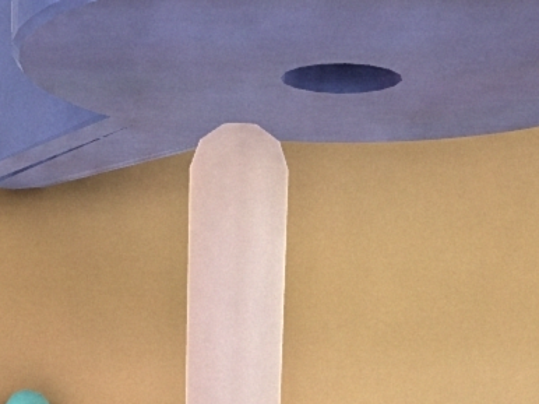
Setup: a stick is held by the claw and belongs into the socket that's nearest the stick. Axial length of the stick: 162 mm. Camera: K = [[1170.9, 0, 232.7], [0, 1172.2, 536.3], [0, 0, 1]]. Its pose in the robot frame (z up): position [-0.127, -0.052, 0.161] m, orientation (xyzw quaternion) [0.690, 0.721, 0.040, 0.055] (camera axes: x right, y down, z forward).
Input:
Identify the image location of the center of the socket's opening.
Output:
(341, 79)

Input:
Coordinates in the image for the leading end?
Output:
(239, 124)

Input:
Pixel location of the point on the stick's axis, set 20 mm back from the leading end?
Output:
(235, 383)

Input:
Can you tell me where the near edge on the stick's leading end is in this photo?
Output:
(238, 119)

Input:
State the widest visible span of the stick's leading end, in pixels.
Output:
83 px

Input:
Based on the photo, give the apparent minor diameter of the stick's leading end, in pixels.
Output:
9 px

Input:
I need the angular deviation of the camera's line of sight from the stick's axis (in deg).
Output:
84 degrees

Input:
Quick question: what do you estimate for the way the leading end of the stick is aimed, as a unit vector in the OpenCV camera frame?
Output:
[0.02, -0.97, -0.23]

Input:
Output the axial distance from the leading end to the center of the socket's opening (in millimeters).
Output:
4.7 mm

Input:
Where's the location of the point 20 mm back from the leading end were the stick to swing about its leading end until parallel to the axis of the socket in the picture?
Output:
(234, 385)

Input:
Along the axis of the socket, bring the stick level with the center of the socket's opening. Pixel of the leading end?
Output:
(241, 61)

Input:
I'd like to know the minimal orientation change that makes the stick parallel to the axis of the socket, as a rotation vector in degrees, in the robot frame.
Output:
[0, -6, 0]

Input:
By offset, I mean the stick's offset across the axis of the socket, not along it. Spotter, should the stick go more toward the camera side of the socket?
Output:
No

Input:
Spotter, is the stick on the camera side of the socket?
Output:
Yes

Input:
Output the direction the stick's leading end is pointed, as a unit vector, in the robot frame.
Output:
[-0.99, -0.02, 0.10]

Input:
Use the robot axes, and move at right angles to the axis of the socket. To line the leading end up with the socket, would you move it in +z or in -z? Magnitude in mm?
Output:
-z, 4.9 mm

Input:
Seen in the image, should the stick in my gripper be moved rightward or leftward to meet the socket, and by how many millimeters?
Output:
Rightward, 7.9 mm

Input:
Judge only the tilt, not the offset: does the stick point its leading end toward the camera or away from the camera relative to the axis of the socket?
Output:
Toward

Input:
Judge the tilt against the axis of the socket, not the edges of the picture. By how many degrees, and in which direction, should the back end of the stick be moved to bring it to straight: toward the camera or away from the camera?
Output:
6°, toward the camera
